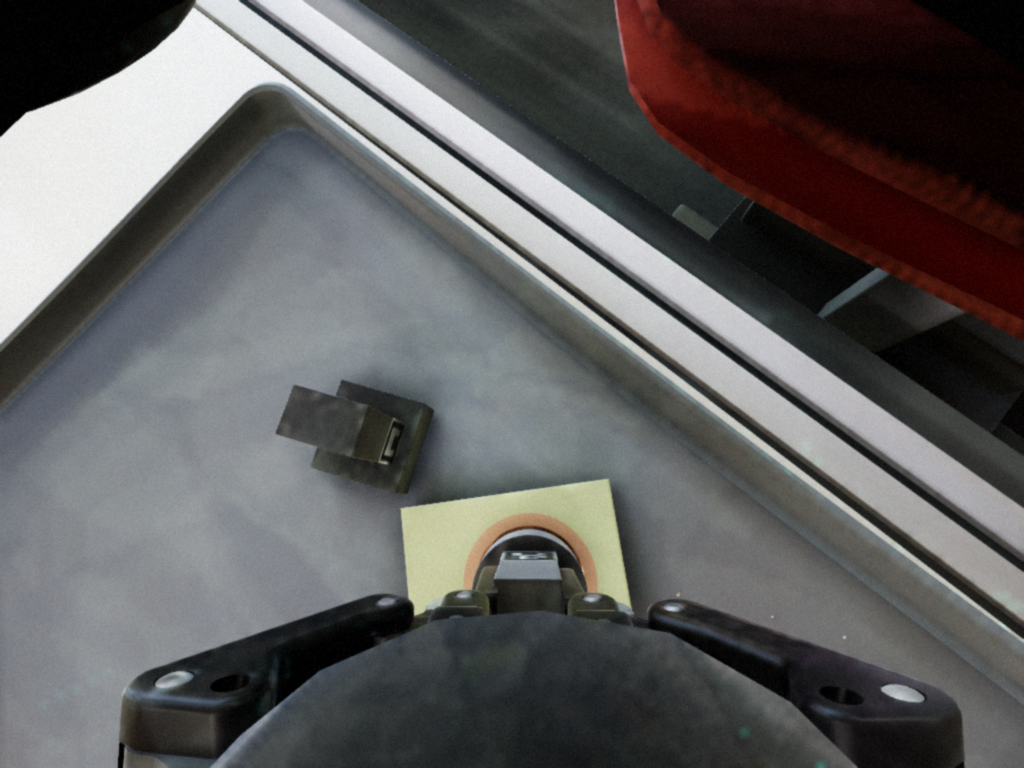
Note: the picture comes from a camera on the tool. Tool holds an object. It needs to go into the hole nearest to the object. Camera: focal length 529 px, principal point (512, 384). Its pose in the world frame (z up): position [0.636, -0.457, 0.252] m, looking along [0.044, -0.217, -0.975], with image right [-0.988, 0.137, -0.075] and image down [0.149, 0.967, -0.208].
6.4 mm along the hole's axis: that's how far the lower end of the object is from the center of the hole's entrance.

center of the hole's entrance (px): (530, 582)
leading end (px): (529, 583)
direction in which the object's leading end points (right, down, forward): [0.04, 0.16, 0.99]
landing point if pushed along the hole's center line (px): (530, 581)
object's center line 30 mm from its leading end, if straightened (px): (526, 597)
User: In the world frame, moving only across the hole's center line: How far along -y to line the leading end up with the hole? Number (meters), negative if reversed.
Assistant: -0.0004
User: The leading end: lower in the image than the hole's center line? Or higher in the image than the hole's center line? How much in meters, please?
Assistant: higher, 0.0004 m
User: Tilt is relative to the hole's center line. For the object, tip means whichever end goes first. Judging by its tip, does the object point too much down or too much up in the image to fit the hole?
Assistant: up
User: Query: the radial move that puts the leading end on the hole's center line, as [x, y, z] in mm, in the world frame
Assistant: [0.3, 0.4, 0.0]
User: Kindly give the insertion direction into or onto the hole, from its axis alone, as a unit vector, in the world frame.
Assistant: [0.00, 0.00, -1.00]
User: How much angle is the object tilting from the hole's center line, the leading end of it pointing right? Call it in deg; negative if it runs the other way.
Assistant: -2
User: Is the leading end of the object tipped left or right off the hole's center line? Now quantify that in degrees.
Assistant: left, 2°
